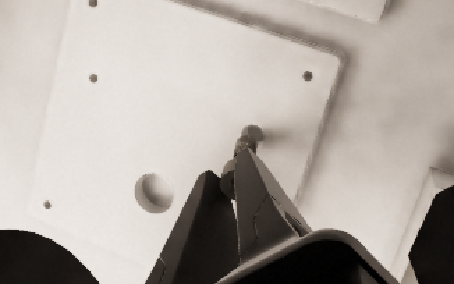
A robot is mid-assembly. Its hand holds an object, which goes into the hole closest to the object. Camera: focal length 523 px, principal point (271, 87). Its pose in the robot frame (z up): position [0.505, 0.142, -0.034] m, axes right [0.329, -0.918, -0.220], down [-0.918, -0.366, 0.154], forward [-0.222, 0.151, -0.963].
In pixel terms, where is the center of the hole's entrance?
(252, 136)

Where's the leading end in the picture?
(246, 144)

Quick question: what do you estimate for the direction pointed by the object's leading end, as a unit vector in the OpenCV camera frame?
[0.05, -0.39, 0.92]

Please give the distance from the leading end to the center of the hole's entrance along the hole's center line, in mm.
3.9 mm

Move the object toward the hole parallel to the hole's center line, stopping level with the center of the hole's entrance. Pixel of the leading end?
(249, 141)

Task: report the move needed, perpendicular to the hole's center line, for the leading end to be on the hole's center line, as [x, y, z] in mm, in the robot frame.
[2.6, -0.4, 0.0]

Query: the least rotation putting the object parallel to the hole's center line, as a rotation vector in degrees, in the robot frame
[-14, 10, 0]

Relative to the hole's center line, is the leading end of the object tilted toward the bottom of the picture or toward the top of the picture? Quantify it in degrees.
Can't tell exactly from this view: somewhere between 31.0° up and 12.0° down. A closer look or another angle would help.

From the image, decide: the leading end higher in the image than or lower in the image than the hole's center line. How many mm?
lower, 2.3 mm

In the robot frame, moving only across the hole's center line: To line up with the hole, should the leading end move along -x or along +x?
+x
